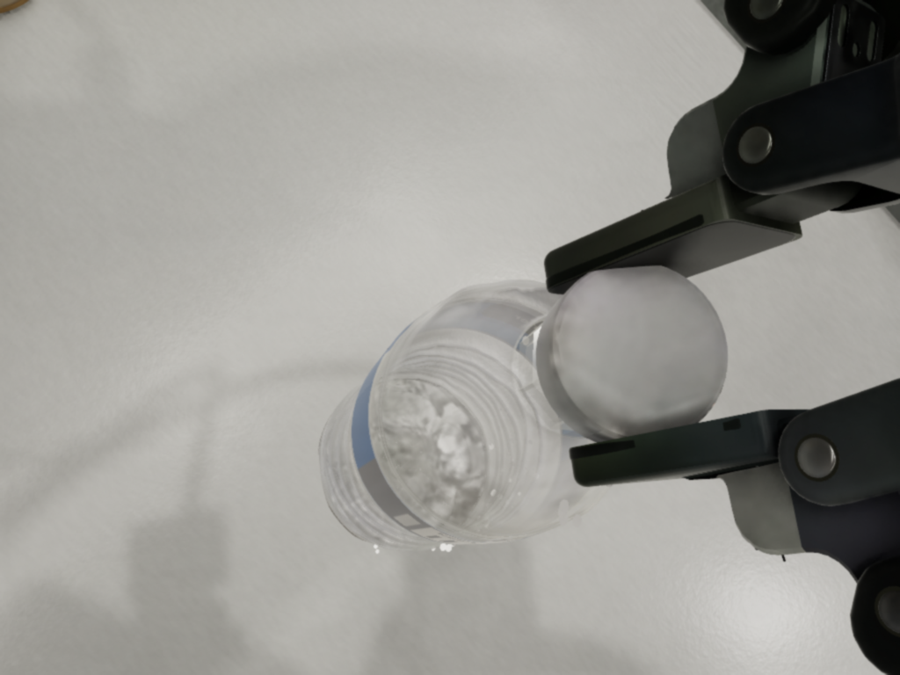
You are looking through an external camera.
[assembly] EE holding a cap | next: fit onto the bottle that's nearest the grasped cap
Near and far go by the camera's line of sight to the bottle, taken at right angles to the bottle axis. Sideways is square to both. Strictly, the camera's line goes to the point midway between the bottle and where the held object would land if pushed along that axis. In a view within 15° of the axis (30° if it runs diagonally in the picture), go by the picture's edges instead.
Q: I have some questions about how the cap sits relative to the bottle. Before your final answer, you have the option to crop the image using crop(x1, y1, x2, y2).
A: crop(480, 250, 760, 530)
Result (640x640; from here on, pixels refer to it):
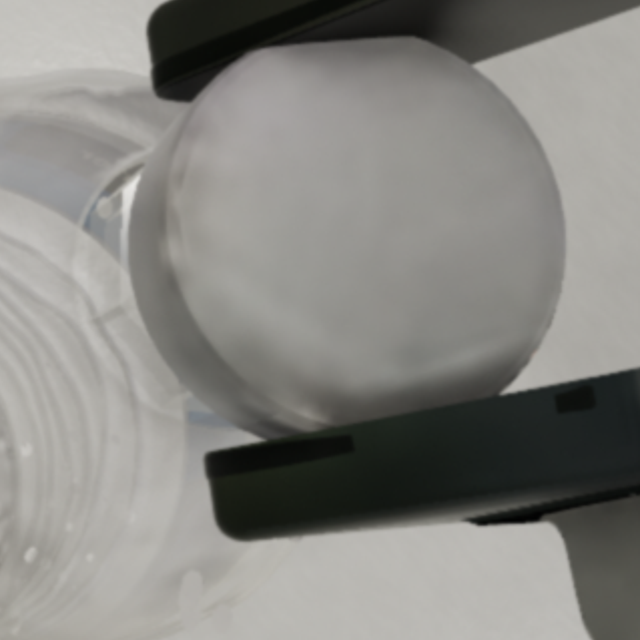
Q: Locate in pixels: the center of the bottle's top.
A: (253, 261)
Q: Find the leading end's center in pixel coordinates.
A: (316, 256)
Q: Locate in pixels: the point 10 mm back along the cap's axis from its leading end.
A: (360, 229)
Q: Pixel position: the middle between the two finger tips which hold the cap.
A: (267, 271)
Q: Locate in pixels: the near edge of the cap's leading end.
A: (148, 343)
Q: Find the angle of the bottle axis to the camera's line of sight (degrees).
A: 26.2°
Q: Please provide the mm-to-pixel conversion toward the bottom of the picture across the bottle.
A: 12.4
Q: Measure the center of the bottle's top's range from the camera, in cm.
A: 16.4 cm
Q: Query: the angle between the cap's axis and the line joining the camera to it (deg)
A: 21.3°
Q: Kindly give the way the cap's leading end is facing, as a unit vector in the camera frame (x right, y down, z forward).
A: [-0.13, 0.22, 0.97]
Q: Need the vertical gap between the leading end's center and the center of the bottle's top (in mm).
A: 11.6 mm
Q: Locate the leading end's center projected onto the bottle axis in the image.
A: (314, 228)
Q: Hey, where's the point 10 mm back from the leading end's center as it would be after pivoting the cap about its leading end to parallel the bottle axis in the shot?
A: (376, 226)
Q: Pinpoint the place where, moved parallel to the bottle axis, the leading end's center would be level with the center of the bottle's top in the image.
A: (255, 286)
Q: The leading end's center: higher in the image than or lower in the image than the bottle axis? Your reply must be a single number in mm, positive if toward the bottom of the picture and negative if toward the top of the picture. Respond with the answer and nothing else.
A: 1.9
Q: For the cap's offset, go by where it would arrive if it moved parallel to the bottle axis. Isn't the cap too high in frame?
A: No
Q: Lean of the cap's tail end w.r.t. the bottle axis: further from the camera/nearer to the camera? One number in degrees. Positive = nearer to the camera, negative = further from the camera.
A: 6.6
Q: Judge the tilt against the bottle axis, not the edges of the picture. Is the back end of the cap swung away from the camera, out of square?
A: No
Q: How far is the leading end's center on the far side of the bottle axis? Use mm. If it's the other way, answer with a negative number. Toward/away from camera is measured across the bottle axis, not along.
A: -0.9
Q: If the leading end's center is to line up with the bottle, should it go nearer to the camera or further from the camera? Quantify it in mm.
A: Further, 0.9 mm
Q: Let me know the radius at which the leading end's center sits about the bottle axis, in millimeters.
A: 2.1 mm
